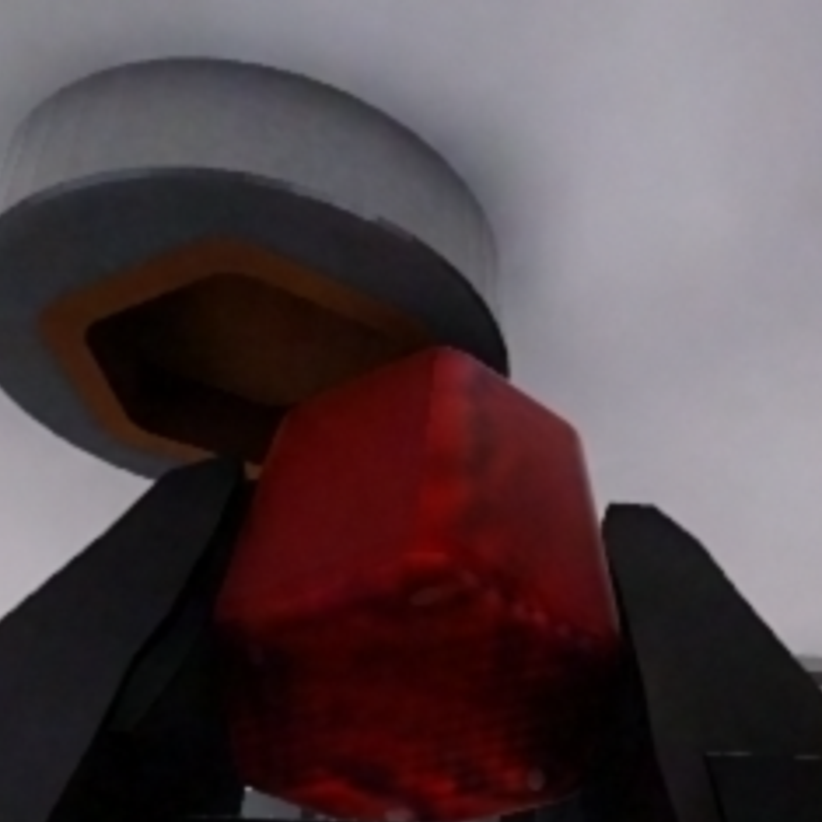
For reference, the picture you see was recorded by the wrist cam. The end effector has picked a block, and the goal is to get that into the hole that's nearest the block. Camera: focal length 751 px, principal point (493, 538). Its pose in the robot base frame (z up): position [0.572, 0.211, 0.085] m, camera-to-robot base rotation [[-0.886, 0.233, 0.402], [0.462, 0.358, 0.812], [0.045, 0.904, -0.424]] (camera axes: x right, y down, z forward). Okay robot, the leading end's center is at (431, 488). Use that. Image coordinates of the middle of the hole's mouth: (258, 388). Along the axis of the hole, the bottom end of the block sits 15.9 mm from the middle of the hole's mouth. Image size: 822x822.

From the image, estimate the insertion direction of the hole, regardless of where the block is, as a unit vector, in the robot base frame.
[0.00, 0.00, -1.00]

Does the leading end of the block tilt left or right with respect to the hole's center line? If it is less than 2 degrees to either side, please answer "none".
Right

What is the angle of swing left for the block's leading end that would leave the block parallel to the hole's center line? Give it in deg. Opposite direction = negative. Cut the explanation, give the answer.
7

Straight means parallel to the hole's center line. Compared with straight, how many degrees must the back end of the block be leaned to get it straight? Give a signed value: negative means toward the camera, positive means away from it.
+26°

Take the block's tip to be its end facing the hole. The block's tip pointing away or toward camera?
away

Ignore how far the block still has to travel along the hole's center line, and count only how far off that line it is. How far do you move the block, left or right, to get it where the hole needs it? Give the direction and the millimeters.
24.7 mm left

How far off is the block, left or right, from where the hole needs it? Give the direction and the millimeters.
24.7 mm right

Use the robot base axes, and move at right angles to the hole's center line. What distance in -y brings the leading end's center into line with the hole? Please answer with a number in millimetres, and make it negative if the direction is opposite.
14.1
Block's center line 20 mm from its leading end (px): (423, 583)
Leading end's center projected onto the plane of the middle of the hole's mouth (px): (430, 394)
